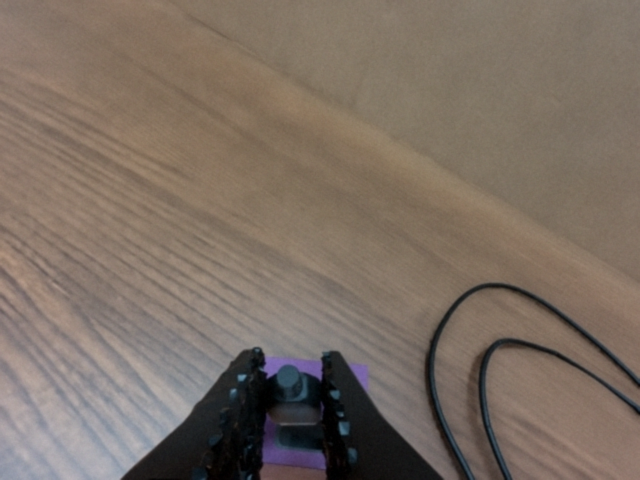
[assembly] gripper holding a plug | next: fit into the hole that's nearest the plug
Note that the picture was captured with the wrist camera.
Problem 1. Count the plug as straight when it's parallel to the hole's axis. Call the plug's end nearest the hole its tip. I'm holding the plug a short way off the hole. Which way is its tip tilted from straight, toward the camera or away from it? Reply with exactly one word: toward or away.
away

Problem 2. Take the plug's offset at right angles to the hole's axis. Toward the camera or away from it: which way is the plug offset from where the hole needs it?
Away

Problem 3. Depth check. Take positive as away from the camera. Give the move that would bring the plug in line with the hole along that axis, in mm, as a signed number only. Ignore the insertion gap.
-1.7

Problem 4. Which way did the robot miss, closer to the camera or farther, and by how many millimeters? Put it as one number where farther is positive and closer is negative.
+1.7 mm

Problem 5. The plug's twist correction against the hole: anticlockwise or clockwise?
The twist correction is clockwise.

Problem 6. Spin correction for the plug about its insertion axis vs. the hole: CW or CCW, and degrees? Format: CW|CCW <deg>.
CW 7
